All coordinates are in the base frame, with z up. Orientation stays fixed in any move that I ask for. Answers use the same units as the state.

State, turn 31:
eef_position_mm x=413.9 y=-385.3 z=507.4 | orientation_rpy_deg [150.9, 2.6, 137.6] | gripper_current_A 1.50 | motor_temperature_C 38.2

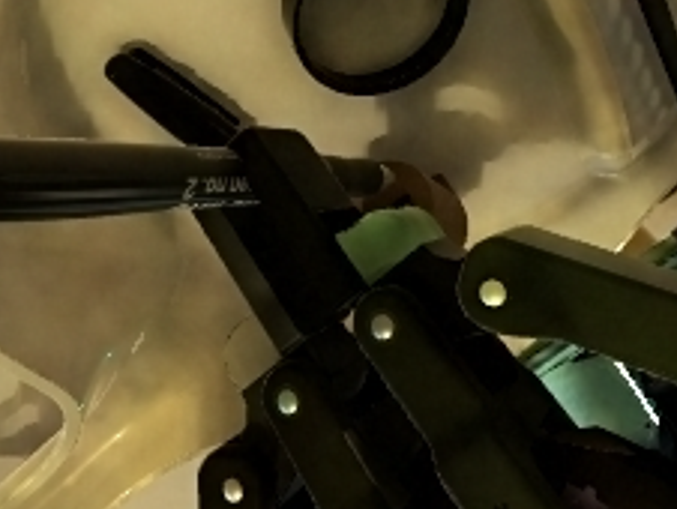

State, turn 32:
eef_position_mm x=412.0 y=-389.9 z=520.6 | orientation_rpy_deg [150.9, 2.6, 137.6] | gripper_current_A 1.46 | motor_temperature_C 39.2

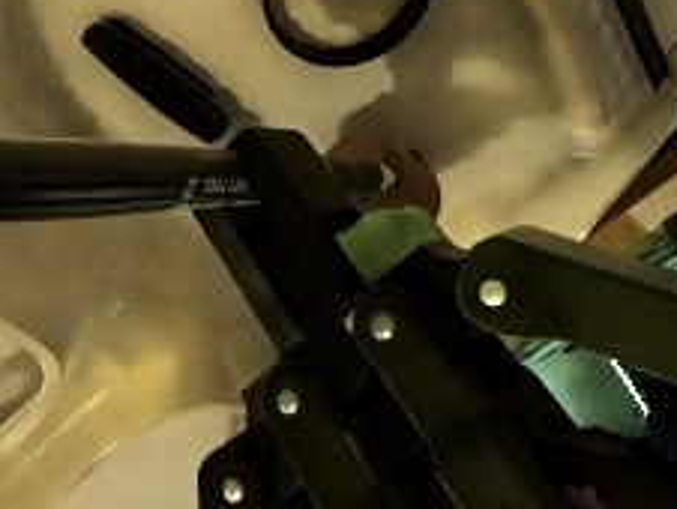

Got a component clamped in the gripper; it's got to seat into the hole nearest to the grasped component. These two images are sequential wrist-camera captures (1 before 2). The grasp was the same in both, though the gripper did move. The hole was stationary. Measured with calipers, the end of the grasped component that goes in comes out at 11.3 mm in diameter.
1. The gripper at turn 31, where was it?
x=413.9 y=-385.3 z=507.4

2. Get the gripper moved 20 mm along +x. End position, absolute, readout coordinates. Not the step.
x=432.0 y=-389.9 z=520.6
